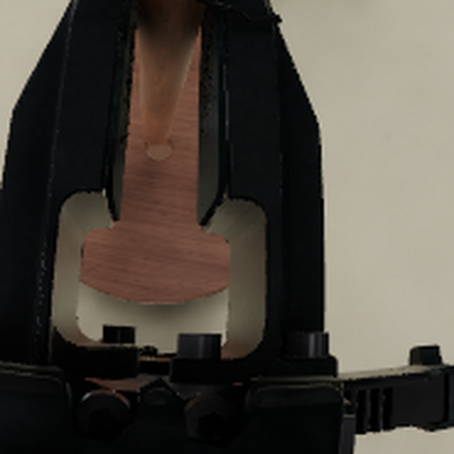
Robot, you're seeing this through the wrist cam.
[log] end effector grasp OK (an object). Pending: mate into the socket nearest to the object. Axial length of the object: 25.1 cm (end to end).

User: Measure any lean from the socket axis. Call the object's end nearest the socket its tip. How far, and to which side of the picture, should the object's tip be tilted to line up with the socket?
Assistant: 2.6° to the right
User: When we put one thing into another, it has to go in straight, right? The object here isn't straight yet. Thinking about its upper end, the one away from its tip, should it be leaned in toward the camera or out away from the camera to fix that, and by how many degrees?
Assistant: Out away from the camera, 12.5 degrees.
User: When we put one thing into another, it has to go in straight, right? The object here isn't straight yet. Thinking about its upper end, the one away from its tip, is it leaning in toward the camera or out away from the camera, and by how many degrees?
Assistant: In toward the camera, 12.5 degrees.
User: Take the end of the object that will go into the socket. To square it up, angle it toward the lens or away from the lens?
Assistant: Toward the lens
